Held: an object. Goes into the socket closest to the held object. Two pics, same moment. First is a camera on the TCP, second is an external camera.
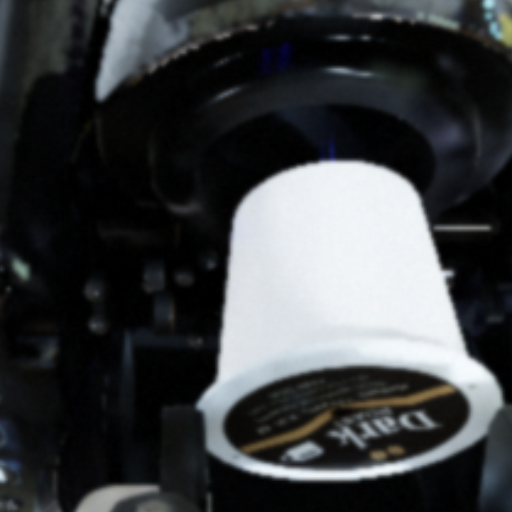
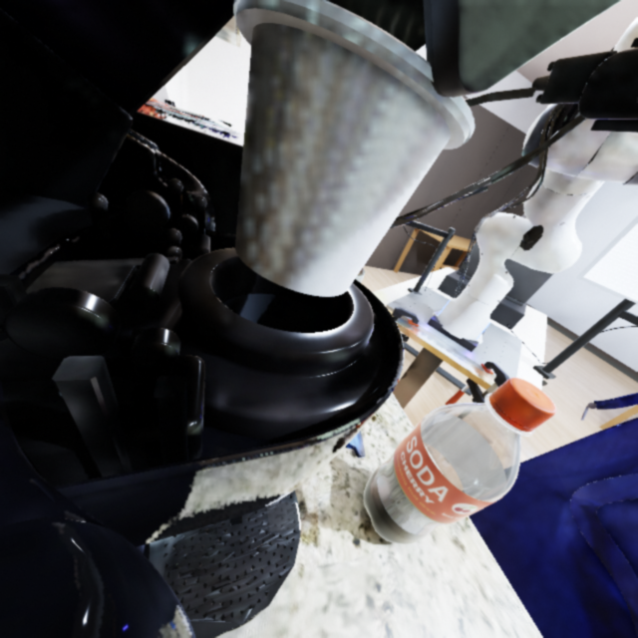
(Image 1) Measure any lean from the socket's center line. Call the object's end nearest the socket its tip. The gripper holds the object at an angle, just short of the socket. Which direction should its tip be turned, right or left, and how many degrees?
Right, 2 degrees
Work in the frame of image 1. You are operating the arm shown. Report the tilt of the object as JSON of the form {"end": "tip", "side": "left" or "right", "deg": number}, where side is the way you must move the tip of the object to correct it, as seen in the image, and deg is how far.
{"end": "tip", "side": "right", "deg": 2}
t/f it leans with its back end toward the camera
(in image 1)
true
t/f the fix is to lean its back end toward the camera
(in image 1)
false
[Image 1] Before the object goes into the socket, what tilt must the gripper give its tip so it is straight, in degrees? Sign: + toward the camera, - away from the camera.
+5°
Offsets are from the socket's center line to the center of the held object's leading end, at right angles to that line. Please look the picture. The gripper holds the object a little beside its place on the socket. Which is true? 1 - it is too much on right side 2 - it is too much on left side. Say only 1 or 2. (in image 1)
1
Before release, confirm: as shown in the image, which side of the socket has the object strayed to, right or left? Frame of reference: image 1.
Right
